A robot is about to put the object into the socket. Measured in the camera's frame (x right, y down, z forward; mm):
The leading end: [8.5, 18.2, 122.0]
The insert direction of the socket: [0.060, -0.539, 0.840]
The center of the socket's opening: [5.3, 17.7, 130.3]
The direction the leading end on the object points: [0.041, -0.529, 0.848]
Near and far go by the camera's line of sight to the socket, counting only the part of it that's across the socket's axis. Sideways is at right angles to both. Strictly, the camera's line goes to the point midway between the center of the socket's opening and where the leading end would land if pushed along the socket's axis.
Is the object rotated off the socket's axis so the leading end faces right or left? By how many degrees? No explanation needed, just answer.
Left, 1 deg
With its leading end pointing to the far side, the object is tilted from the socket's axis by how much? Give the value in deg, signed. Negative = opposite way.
1
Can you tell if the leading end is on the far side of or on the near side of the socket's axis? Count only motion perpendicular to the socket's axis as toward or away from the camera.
Near side
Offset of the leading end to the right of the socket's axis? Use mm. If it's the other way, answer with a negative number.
3.6
